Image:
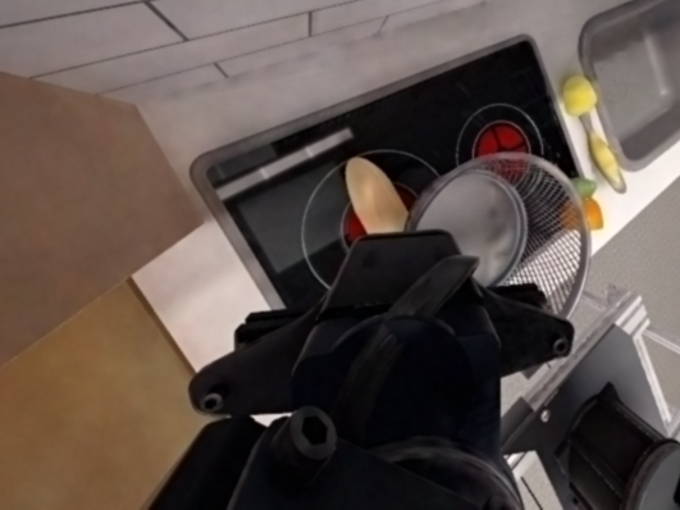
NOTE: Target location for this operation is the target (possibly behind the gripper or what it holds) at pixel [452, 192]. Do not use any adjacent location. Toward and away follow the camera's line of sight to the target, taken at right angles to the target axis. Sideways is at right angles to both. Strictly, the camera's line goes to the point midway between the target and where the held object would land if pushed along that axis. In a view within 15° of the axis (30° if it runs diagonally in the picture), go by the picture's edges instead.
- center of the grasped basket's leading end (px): (467, 233)
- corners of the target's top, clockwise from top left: (200, 166), (529, 37), (591, 206), (344, 407)
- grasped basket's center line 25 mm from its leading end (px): (485, 246)
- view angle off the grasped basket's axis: 30°
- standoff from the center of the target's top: 51.7 mm
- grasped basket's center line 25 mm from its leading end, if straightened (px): (487, 243)
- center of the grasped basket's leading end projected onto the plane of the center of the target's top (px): (437, 217)
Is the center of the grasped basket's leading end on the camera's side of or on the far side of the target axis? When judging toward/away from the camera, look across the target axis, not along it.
camera's side
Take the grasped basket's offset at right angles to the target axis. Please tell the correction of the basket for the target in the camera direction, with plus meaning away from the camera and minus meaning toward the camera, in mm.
+3.7 mm
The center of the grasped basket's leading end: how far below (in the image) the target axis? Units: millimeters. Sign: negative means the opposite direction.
22.5
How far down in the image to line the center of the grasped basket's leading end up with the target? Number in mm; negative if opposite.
-22.5
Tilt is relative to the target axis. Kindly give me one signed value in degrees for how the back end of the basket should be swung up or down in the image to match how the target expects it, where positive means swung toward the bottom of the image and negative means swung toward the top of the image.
-4°
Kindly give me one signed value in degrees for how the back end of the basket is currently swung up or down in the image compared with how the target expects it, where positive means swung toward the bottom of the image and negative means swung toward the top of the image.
+4°
